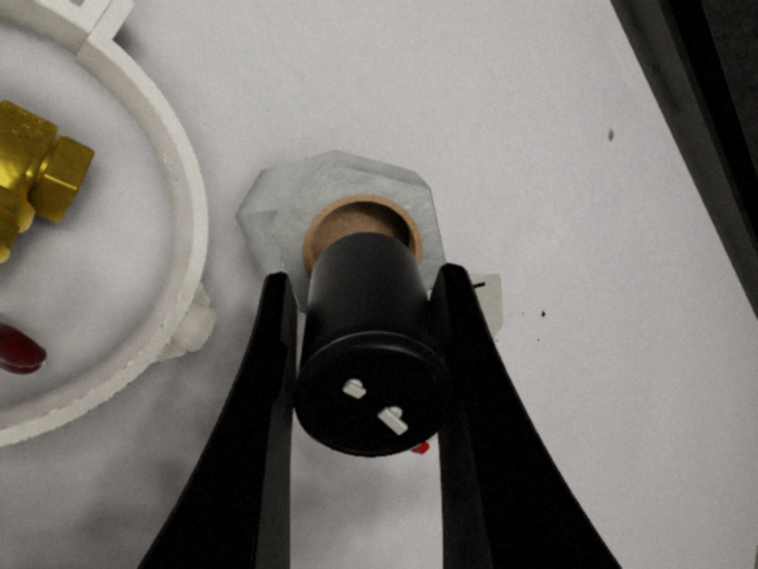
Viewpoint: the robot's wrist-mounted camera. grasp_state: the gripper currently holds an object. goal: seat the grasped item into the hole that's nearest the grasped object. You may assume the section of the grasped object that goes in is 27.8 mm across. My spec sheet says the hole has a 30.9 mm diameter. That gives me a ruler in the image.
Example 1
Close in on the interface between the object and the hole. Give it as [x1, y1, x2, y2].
[170, 100, 520, 450]
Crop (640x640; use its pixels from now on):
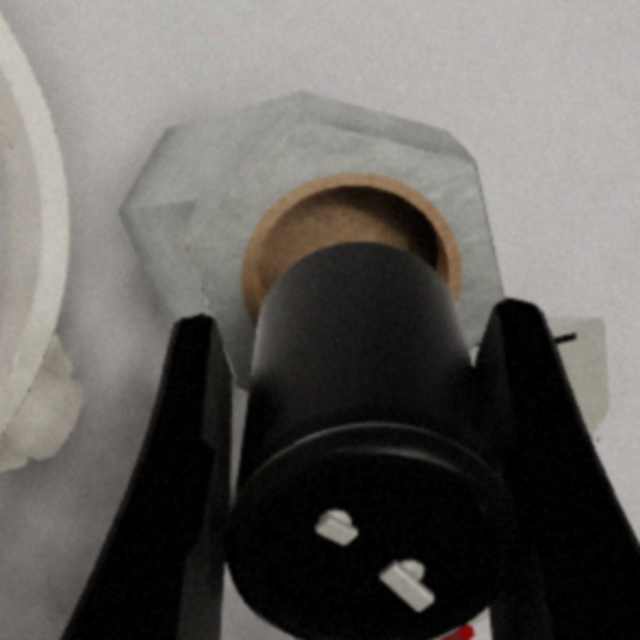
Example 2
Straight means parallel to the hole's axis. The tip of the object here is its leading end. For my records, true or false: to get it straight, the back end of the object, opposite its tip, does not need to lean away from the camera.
True
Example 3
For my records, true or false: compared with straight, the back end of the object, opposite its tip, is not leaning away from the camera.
False
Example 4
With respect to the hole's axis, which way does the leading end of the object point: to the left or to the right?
Right
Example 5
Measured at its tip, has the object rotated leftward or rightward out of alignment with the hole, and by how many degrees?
Rightward, 4°
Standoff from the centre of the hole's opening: 18.5 mm
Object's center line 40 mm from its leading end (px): (371, 529)
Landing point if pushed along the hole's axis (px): (349, 282)
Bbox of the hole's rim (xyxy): [254, 185, 449, 368]
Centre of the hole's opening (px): (352, 281)
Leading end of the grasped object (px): (359, 327)
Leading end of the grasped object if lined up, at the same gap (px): (362, 326)
